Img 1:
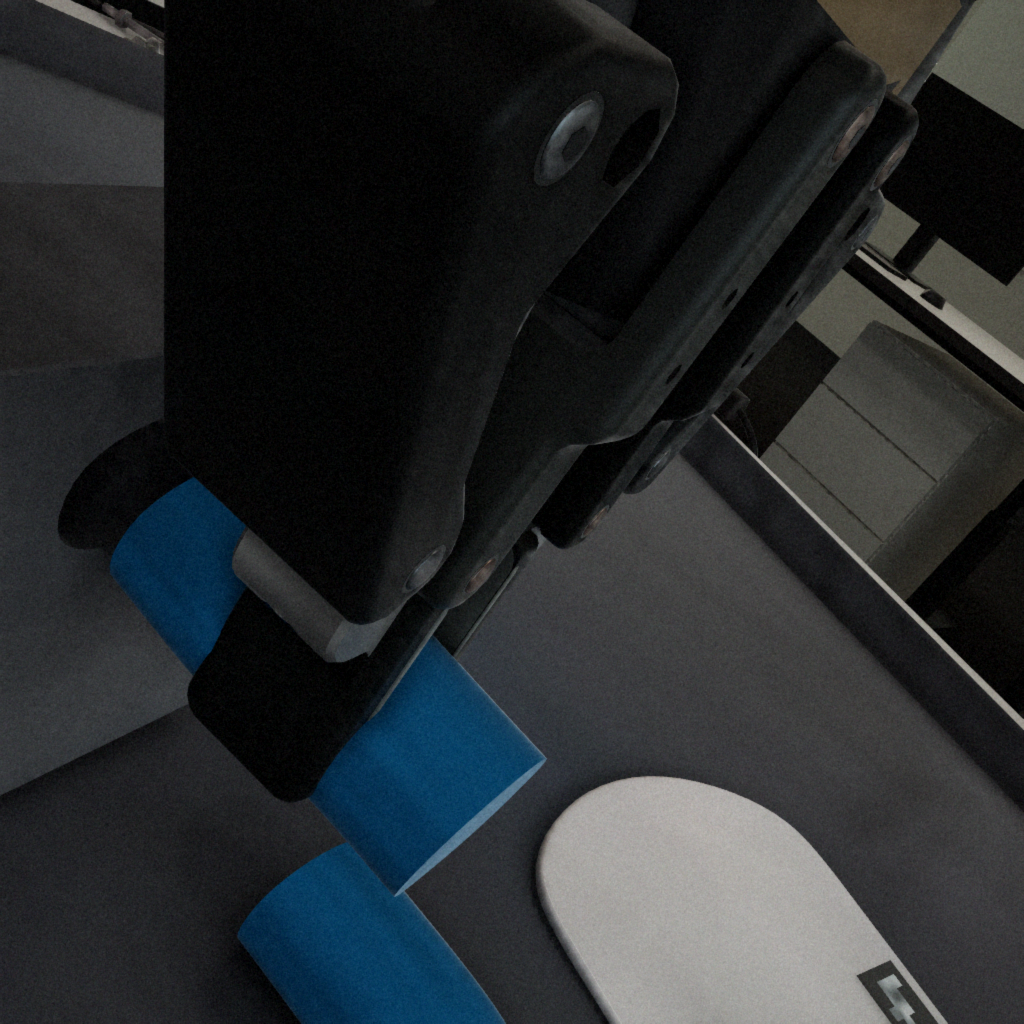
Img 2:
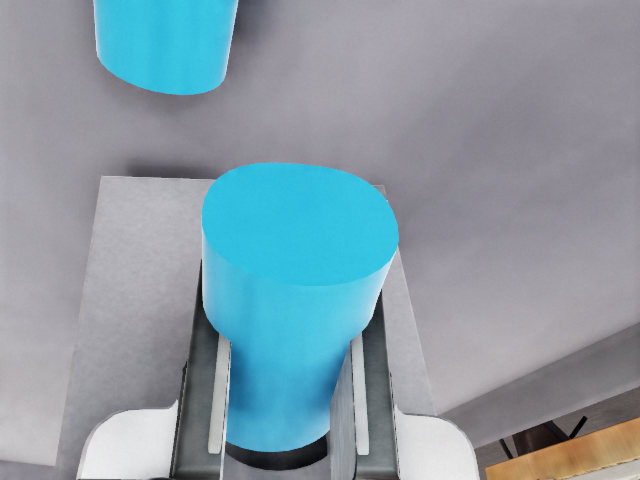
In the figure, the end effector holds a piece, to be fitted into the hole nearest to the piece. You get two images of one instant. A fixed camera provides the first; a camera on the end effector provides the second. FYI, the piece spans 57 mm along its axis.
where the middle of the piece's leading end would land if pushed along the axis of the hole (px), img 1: [166, 482]
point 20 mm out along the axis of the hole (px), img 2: [291, 380]

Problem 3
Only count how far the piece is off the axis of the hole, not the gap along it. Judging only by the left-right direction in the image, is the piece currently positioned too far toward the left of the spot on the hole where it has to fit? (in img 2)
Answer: Yes

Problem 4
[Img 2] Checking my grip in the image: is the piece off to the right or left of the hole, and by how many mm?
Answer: Left, 3 mm
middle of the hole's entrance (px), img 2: [279, 414]
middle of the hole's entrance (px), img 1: [155, 479]
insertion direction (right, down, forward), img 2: [-0.17, 0.58, 0.79]
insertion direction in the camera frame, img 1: [-0.72, -0.65, 0.26]

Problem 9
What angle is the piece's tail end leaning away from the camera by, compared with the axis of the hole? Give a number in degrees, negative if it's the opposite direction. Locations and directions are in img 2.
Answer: +4.4

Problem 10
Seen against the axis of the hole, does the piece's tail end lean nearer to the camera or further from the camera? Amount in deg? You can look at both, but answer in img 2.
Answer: further, 4.4 degrees
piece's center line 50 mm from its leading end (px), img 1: [433, 786]
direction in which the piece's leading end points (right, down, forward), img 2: [-0.17, 0.65, 0.74]
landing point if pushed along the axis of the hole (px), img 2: [267, 409]
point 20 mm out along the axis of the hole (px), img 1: [248, 573]
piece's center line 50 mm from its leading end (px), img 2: [305, 252]
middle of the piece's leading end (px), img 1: [203, 519]
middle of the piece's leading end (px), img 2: [271, 396]

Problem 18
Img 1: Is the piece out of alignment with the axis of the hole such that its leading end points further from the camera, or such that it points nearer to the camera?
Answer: nearer

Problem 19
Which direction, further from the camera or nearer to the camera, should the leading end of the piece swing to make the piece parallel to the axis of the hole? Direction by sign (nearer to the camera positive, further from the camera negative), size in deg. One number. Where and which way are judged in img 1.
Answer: -2.8
